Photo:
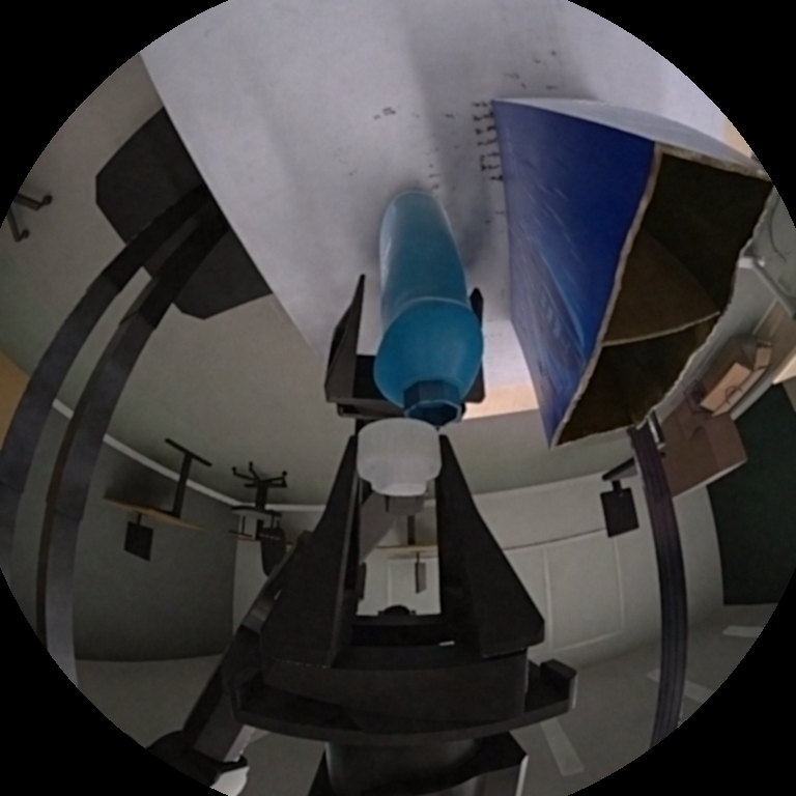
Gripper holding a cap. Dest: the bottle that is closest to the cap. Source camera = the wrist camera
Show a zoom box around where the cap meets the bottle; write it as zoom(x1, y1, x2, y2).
zoom(290, 340, 520, 570)
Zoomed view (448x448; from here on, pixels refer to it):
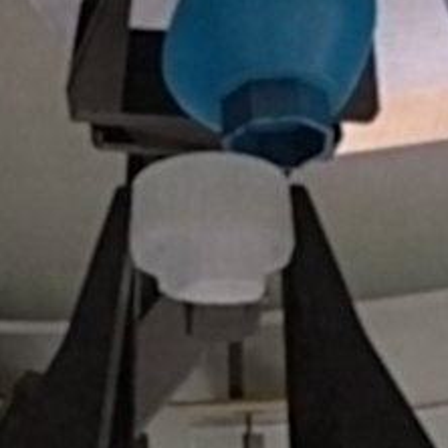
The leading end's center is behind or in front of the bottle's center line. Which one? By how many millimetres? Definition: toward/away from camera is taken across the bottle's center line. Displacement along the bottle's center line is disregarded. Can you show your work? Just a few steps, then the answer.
Leading end at (210, 191), bottle at (277, 146)
Gap along the axis ≈ 13.9 mm
Pushed straight on, it lands at (209, 132)
Its miss has a component of 18.0 px toward the viewer
Scale that way ≈ 2.25 px/mm
Offset = 18.0 / 2.25 = 8.0 mm
=> 8.0 mm in front
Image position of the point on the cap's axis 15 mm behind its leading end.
(212, 261)
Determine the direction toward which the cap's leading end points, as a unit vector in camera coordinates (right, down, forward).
[-0.01, -0.83, 0.56]
